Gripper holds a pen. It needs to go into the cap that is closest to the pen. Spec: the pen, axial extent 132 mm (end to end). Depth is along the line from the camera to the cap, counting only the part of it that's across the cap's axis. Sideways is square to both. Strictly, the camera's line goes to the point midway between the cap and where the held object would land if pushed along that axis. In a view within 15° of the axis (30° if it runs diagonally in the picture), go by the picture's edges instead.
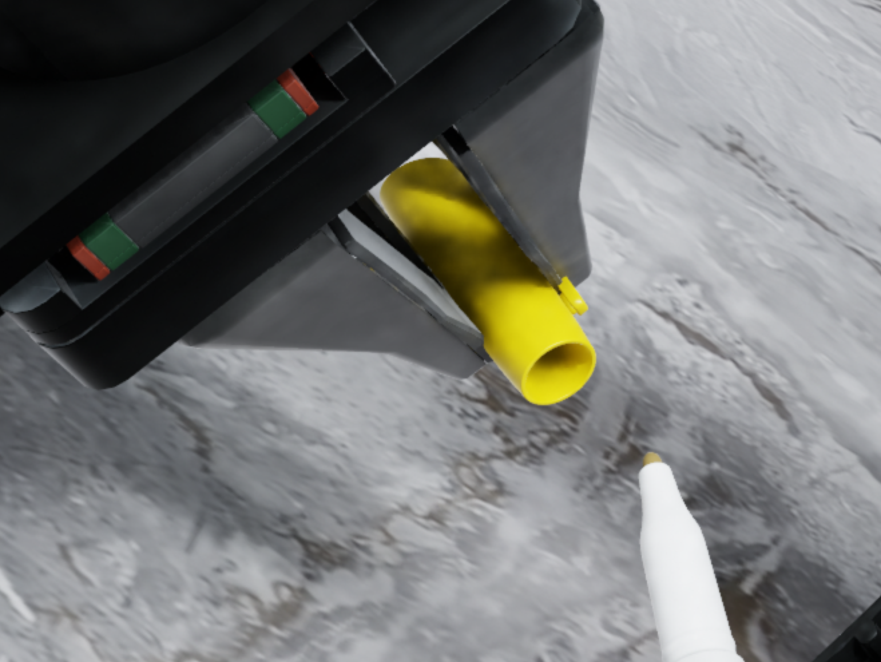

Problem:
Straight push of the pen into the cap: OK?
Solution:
No. Swing the pen's back end 18.8 degrees right, pivoting on its leading end. Shift the pen 3.2 mm left and 1.7 mm towards the camera. Then slide it straight in.
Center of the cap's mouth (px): [559, 372]
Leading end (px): [649, 453]
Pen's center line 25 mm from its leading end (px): [691, 620]
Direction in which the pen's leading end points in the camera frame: [-0.15, -0.79, 0.59]
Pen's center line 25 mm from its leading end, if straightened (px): [749, 587]
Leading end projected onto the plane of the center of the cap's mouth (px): [583, 364]
